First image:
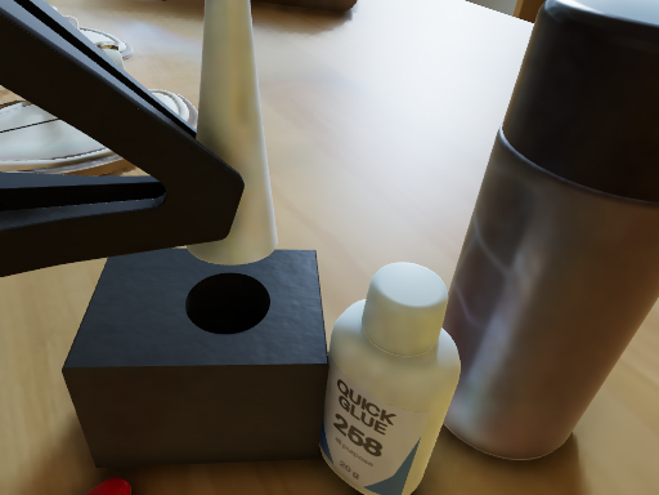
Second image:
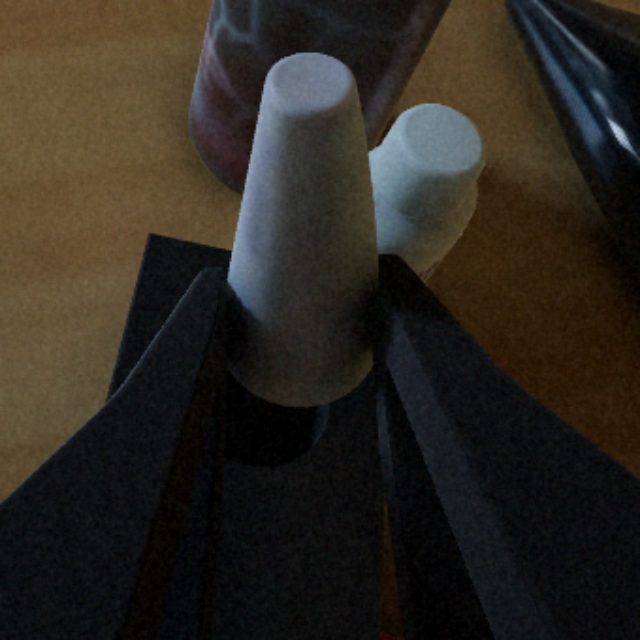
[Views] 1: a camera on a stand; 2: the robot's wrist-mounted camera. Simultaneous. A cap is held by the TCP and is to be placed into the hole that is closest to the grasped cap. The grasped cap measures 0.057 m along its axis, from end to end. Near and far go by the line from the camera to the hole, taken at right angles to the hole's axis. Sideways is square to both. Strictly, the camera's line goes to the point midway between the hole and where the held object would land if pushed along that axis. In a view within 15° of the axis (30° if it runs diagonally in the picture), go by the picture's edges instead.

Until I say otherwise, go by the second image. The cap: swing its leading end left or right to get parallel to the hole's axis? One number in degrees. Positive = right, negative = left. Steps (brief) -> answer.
Leading end at (298, 335)
50 mm back along its center line: (308, 122)
If it were straight, that would be at (410, 138)
The difference has a component of 95.7 px left
At about 9.75 px/mm, that's 95.7 / 9.75 = 9.8 mm
Its top leans asin(9.8 / 50) = 11° that way, so its leading end points right
Answer: -11
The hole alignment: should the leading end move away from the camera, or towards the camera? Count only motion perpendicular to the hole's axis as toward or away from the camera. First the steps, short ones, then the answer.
The second image: leading end at (298, 335), hole at (258, 395)
The first image: leading end at (232, 244), hole at (228, 301)
Let g be the gap along the axis, d the offset away from the second image's camera, and s the offset to the right in the second image
s ≈ 0.9 mm
In the second image it looks 10.1 mm out along the axis: 0.39 g + 0.92 d - 0.01 s = 10.1
In the first image it looks 13.8 mm out along the axis: 0.73 g - 0.31 d - 0.61 s = 13.8
Solving: g = 20.6 mm, d = 2.3 mm
Answer: Towards
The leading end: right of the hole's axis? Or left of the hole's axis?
Right
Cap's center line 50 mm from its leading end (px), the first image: (227, 22)
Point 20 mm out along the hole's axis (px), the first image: (225, 242)
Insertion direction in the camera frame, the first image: [-0.09, 0.80, 0.60]
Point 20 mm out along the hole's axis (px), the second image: (285, 346)
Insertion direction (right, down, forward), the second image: [-0.21, 0.61, 0.76]
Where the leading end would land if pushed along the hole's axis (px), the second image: (269, 386)
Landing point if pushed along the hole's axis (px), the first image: (234, 305)
